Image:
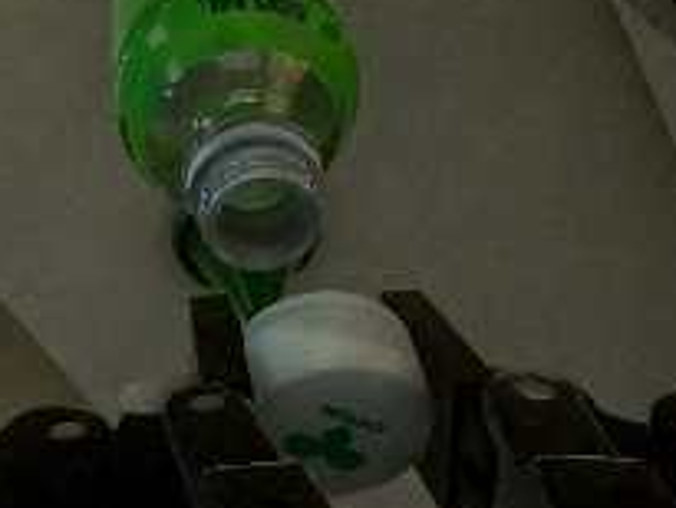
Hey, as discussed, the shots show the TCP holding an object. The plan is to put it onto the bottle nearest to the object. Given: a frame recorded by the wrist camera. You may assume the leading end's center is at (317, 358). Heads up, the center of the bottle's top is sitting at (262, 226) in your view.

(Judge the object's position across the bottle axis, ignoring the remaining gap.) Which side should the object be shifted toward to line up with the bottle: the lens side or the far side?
the far side
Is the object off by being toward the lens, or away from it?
Toward the lens, 11.2 mm.
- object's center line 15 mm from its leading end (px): (334, 426)
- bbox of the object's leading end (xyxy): [226, 287, 410, 421]
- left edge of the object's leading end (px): (227, 375)
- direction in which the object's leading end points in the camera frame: [0.02, -0.59, 0.81]
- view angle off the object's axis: 44°
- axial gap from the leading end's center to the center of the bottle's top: 53.9 mm
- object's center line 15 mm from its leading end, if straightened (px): (334, 426)
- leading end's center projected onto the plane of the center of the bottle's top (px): (274, 179)
